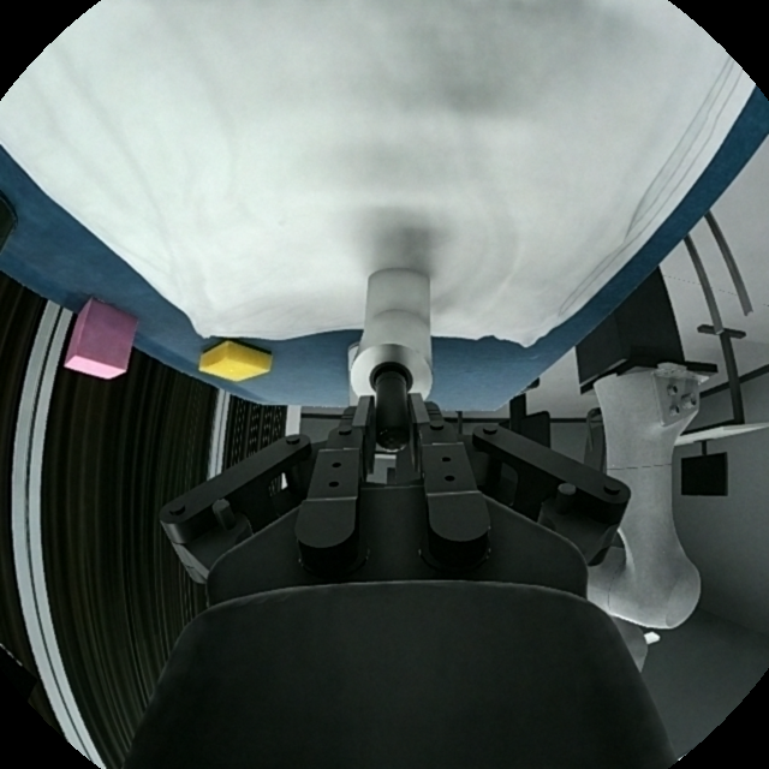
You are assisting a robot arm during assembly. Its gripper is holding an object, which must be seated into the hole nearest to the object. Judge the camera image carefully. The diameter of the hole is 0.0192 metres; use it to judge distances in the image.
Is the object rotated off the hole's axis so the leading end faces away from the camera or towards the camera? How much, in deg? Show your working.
Leading end at [390, 383]
30 mm back along its center line: [392, 419]
If it were straight, that would be at [385, 419]
The difference has a component of 1.1 px towards the camera
At about 1.68 px/mm, that's 1.1 / 1.68 = 0.7 mm
Its rear end leans asin(0.7 / 30) = 1° that way, so its leading end points away from the camera
So: Away, 1°
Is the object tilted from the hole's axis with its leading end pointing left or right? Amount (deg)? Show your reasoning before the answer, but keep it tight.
Leading end at [390, 383]
30 mm back along its center line: [392, 419]
If it were straight, that would be at [385, 419]
The difference has a component of 6.4 px right
At about 2.18 px/mm, that's 6.4 / 2.18 = 2.9 mm
Its rear end leans asin(2.9 / 30) = 6° that way, so its leading end points left
So: Left, 6°
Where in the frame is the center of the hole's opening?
[391, 380]
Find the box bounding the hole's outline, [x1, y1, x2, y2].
[373, 365, 408, 395]
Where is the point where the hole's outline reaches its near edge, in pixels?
[393, 365]
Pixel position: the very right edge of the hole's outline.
[408, 383]
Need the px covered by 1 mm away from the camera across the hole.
1.5
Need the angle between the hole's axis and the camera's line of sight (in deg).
33°
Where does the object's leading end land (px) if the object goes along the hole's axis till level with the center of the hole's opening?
[391, 379]
